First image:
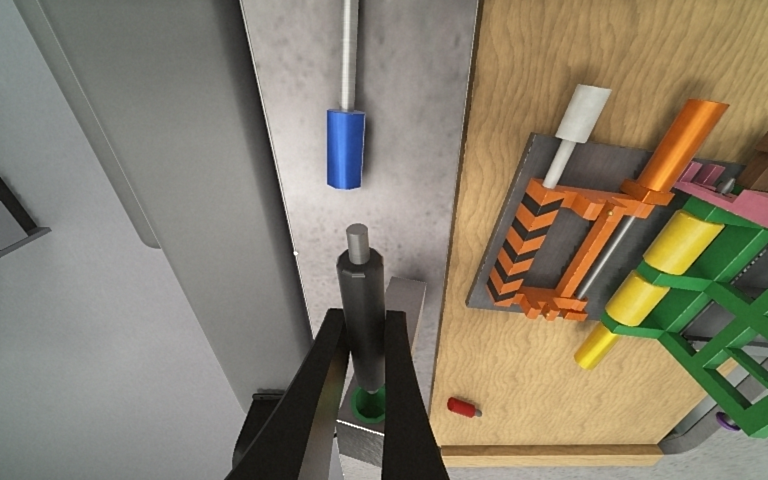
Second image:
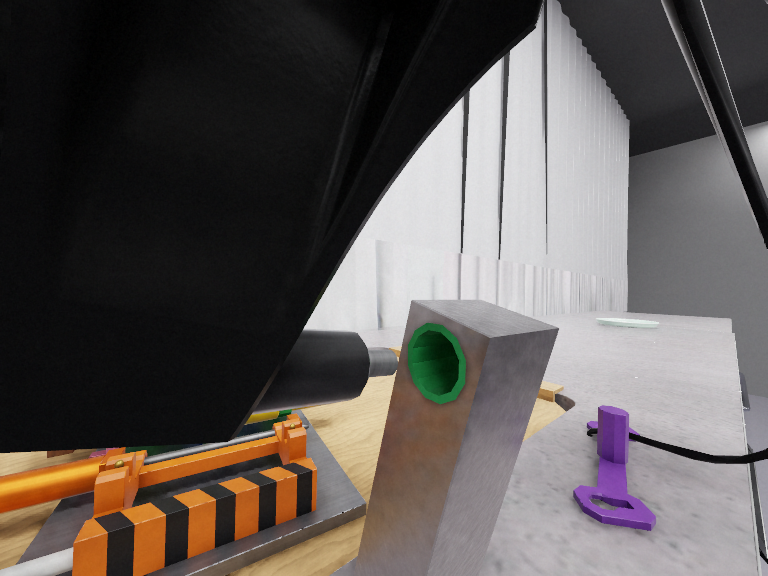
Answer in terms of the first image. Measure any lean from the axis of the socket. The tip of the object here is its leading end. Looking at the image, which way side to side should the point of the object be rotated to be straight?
Left

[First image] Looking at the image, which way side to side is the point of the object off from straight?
Right

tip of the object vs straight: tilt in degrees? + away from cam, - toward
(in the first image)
+6°

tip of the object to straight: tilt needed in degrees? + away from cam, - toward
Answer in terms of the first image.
-6°

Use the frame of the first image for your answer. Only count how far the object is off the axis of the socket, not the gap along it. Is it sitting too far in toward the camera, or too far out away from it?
Too far in toward the camera

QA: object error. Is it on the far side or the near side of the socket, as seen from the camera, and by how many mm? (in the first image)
Near side, 1.9 mm
